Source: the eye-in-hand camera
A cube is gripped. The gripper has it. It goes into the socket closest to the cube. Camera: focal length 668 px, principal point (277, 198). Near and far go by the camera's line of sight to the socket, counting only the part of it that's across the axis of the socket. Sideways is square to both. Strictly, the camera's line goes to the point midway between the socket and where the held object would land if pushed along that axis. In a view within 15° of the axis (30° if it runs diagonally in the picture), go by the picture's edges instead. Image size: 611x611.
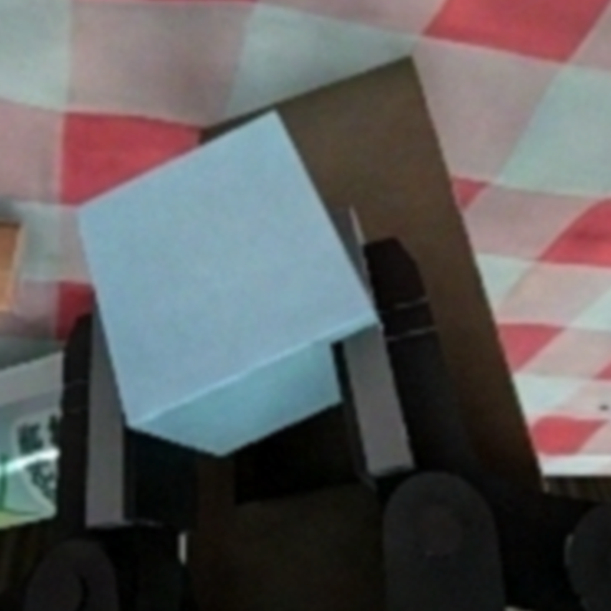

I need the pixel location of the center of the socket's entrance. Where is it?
(328, 374)

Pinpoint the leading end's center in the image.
(274, 324)

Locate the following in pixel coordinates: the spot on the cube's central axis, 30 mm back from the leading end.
(220, 266)

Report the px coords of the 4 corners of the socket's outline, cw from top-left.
(231, 307), (410, 257), (458, 463), (233, 507)

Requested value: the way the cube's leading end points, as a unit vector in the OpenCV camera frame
[0.26, 0.44, 0.86]

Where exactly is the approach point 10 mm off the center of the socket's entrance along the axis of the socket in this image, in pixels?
(309, 350)

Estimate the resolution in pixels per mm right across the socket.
5.5

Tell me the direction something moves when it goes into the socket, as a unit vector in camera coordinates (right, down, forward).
[0.38, 0.60, 0.71]

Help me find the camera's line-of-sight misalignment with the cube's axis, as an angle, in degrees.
23°

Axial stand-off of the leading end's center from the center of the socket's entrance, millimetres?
8 mm

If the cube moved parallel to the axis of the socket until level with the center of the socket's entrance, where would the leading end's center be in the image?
(291, 344)

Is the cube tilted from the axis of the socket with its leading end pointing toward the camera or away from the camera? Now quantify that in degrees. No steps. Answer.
Away, 14°

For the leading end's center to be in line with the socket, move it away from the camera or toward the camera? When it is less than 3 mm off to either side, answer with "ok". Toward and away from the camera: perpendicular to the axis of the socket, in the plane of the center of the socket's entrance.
Toward

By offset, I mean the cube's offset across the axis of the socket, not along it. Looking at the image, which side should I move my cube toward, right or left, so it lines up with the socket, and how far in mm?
Right, 2 mm

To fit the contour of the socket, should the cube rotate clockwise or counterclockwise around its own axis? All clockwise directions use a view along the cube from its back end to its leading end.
Clockwise

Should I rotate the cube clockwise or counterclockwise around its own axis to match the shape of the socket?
Clockwise

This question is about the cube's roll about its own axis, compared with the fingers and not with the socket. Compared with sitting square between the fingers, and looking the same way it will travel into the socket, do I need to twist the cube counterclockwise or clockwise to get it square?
clockwise

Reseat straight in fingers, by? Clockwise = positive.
+13°
